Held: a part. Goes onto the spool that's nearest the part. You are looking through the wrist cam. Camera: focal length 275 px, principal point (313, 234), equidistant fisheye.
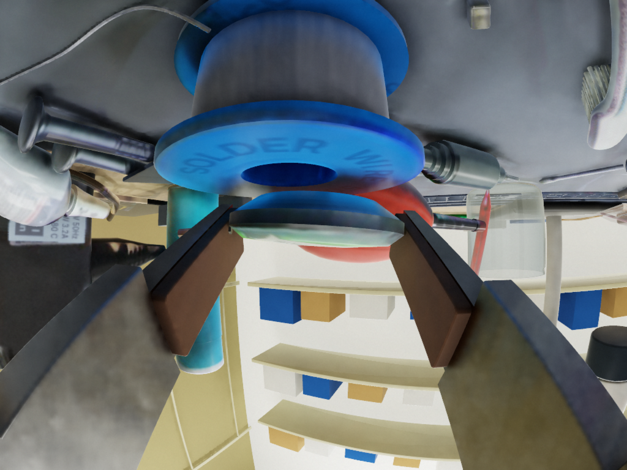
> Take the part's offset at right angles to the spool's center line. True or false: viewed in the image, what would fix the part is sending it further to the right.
False
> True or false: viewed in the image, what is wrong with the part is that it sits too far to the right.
True
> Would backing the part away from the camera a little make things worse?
Yes
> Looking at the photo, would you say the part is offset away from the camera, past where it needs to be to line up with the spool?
Yes
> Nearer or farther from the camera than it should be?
farther
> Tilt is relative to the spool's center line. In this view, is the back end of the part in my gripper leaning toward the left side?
Yes
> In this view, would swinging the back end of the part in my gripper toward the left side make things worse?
Yes
